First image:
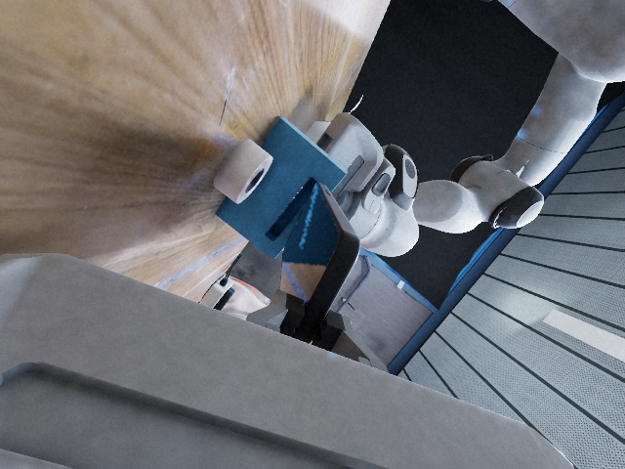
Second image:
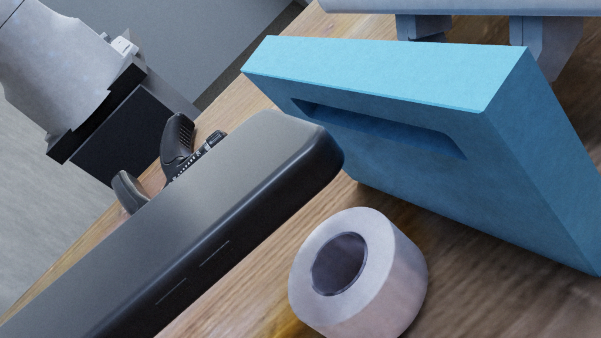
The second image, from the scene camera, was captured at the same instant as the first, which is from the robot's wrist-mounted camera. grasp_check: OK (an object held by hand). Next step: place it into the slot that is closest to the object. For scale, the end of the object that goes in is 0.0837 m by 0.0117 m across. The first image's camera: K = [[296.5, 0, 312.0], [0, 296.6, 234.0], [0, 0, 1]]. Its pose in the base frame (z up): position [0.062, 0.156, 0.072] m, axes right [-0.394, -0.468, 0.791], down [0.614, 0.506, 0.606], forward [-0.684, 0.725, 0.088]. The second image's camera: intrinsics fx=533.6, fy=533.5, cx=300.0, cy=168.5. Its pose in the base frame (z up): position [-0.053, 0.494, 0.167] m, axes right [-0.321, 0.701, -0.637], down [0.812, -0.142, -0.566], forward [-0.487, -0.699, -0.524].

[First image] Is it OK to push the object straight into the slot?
No. Tilt the object's rear end 13° to the left, pivoting on its leading end. Roll it 13° clockwise, as seen from its rear end. Shift the object 16.0 mm to the left and 4.0 mm toward the top of the picture. Then guide it straight in.
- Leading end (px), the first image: (303, 219)
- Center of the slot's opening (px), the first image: (291, 211)
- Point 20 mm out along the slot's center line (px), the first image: (286, 216)
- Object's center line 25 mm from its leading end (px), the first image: (304, 226)
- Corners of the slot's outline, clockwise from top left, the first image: (310, 176), (321, 184), (273, 242), (264, 234)
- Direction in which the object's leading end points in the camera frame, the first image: [-0.06, -0.32, 0.94]
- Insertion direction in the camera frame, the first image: [0.16, -0.35, 0.92]
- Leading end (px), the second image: (301, 126)
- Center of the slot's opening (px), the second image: (363, 123)
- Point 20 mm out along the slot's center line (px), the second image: (329, 170)
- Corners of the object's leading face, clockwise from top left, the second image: (266, 105), (327, 124), (351, 155), (284, 126)
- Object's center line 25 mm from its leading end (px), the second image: (244, 174)
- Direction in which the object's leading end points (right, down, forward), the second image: [0.75, -0.65, 0.10]
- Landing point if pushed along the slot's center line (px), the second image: (325, 93)
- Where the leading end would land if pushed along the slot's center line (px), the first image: (306, 215)
